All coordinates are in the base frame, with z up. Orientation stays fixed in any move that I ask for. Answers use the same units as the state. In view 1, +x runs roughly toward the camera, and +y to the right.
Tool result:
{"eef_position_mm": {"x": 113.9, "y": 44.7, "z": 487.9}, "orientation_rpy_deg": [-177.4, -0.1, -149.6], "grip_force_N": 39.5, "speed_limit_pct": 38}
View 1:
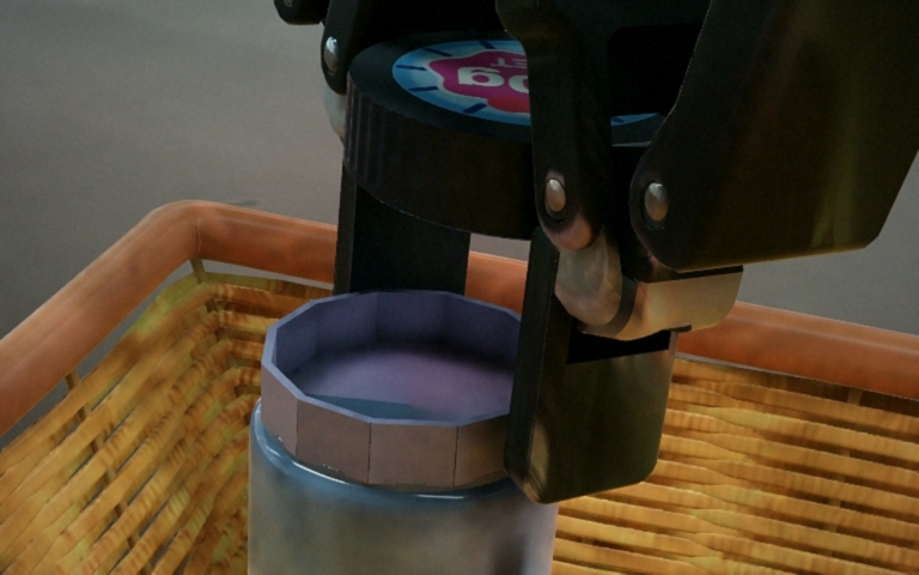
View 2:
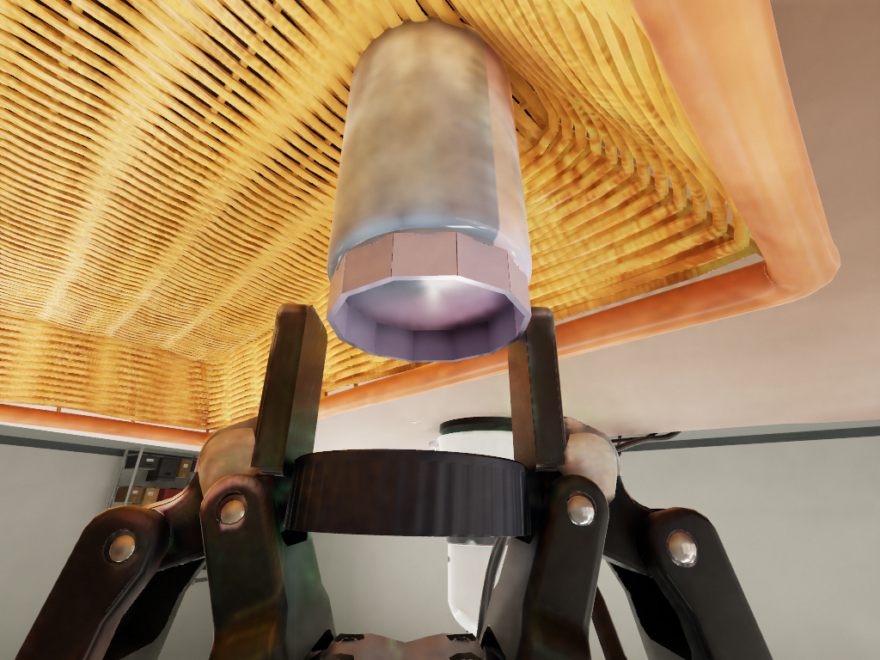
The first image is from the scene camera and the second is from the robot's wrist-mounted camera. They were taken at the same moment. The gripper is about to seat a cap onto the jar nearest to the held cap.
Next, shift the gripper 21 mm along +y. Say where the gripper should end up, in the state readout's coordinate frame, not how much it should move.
{"x": 113.9, "y": 65.7, "z": 487.9}
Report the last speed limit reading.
38%
